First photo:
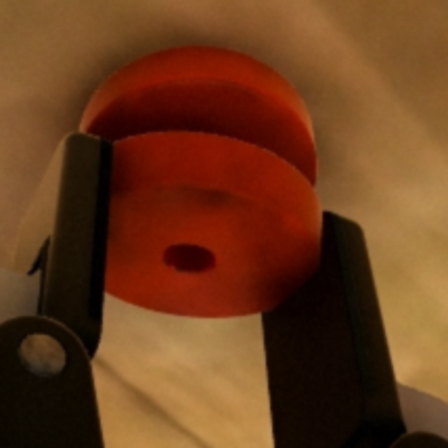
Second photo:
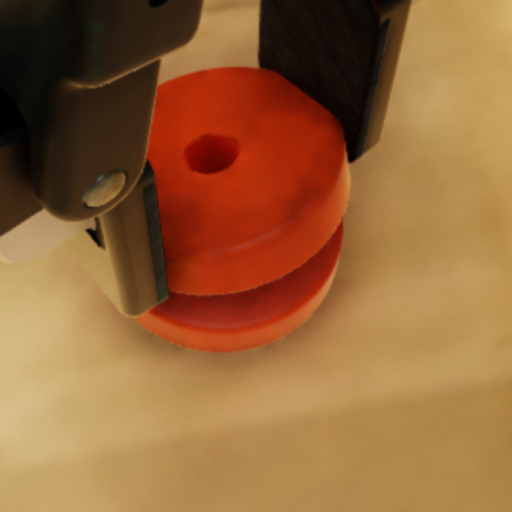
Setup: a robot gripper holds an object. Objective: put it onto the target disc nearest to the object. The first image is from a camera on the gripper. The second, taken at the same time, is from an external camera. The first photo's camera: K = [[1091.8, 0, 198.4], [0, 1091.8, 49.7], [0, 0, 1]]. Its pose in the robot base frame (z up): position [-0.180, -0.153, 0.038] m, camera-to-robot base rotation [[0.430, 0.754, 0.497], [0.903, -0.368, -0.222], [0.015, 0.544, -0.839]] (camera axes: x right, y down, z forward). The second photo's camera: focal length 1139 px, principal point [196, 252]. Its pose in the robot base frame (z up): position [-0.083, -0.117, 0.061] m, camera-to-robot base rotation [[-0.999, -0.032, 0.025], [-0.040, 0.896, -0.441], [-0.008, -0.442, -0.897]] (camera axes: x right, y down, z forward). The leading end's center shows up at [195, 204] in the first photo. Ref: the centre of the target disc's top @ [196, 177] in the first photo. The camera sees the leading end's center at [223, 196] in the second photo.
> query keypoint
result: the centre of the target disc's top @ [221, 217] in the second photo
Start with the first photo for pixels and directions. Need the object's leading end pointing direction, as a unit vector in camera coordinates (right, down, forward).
[0.10, -0.75, 0.65]

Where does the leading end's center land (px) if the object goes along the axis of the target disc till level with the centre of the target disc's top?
[195, 176]

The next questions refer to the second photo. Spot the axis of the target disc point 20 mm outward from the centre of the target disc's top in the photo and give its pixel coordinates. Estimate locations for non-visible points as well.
[222, 148]

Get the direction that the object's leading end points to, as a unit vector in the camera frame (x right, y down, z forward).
[0.20, 0.63, 0.75]

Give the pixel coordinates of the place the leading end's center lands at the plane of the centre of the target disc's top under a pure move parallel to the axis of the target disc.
[222, 217]

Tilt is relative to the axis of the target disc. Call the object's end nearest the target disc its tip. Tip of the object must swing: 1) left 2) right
1

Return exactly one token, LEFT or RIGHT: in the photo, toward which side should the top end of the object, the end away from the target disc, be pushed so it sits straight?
RIGHT

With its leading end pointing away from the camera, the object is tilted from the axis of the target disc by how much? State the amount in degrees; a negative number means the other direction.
-13

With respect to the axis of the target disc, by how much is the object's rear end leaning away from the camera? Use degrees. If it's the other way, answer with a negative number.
13

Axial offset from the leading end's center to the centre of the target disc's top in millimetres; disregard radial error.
6.4 mm

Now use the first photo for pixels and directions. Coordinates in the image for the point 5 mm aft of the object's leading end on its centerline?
[192, 233]
